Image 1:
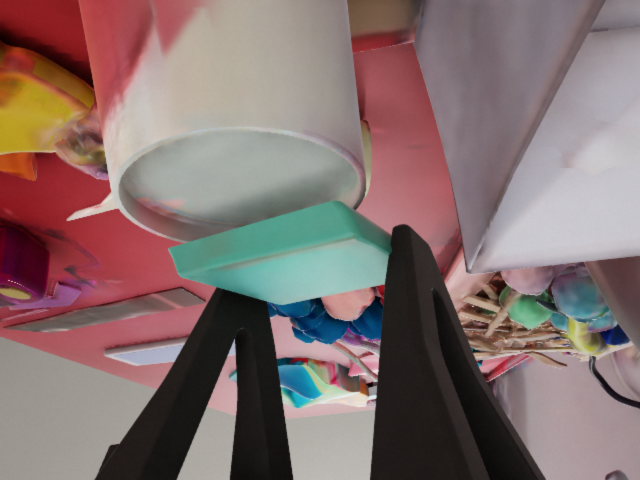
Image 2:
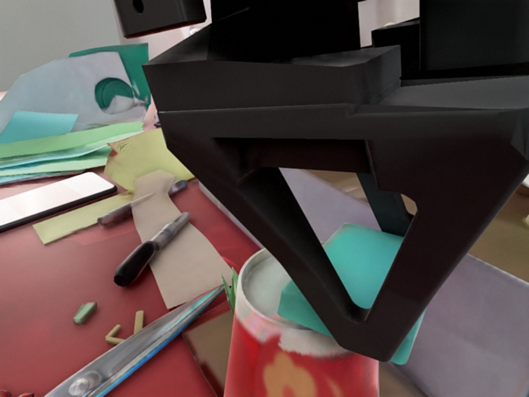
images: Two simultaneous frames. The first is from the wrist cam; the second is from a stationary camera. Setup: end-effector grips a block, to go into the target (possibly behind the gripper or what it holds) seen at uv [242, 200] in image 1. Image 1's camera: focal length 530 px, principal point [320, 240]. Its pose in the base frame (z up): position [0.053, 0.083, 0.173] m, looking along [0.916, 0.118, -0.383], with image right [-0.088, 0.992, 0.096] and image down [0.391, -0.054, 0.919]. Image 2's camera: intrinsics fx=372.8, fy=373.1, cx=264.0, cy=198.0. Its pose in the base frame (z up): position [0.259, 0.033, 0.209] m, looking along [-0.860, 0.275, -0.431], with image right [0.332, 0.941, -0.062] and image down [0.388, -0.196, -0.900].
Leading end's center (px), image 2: [362, 291]
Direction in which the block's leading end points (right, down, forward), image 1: [-0.06, -0.93, 0.37]
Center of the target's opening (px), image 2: [306, 277]
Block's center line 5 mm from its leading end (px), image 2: [362, 280]
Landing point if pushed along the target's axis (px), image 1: [293, 233]
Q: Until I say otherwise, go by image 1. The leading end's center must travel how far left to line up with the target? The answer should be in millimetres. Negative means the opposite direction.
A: 11.1
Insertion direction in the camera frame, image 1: [-0.10, -0.92, 0.38]
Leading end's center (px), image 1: [294, 246]
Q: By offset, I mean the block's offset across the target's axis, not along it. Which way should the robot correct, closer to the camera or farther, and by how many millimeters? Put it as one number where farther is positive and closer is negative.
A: -19.2 mm
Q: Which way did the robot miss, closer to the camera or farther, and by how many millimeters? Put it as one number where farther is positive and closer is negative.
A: +19.2 mm
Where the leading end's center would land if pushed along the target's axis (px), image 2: [361, 300]
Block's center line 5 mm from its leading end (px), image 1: [295, 265]
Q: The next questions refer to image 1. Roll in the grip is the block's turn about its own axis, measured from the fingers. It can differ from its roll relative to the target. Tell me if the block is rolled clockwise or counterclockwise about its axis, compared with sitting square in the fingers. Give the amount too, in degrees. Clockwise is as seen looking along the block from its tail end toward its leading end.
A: 0.0°
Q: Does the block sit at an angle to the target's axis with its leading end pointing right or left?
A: Right
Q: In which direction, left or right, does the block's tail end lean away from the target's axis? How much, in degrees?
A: 1.9° left
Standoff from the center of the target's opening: 3.7 mm
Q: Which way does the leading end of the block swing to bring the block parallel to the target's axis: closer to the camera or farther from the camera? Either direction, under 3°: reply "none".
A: none
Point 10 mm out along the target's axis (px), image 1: [244, 243]
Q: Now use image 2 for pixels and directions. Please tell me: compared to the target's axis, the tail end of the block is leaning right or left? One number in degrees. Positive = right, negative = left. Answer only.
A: -1.0
